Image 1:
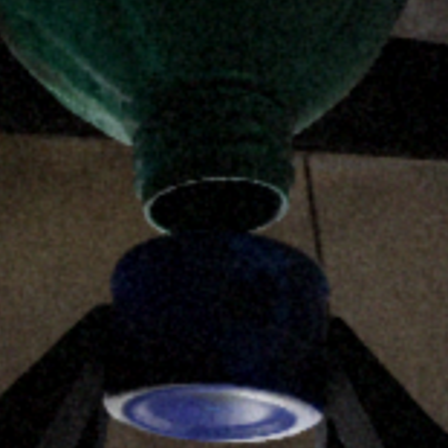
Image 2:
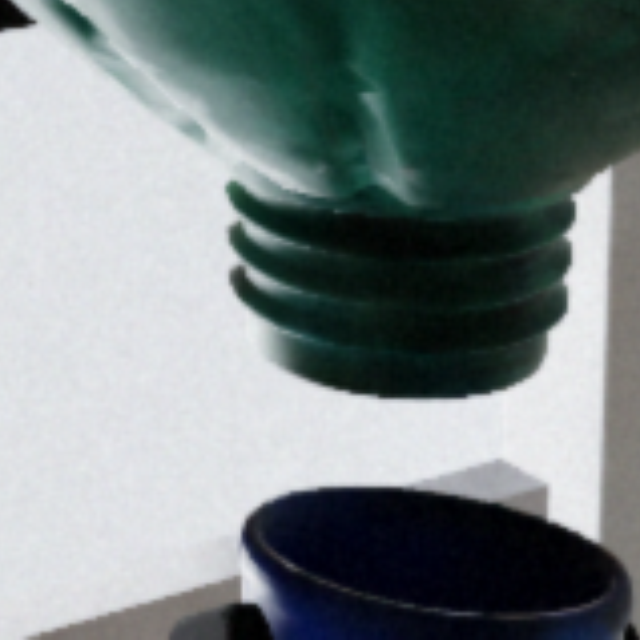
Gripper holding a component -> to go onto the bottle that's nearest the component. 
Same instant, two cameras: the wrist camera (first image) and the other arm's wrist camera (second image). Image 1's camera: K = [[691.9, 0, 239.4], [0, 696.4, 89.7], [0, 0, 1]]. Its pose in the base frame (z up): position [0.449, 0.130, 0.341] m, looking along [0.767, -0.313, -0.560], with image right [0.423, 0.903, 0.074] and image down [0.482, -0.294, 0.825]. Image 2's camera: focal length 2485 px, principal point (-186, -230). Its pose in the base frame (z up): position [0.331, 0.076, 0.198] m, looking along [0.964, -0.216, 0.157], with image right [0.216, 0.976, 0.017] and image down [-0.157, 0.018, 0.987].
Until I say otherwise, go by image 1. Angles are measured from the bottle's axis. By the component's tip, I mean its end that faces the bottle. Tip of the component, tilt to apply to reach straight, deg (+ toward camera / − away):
5°

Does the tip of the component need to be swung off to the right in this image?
No.

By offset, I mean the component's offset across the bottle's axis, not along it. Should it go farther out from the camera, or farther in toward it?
Farther out from the camera, 8.7 mm.
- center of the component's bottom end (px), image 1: (220, 280)
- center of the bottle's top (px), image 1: (217, 210)
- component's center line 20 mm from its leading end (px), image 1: (213, 413)
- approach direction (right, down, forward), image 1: [-0.07, -0.83, 0.56]
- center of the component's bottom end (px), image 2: (433, 548)
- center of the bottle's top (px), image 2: (395, 342)
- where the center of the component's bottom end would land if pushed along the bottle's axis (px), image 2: (437, 378)
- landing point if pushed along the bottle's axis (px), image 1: (215, 189)
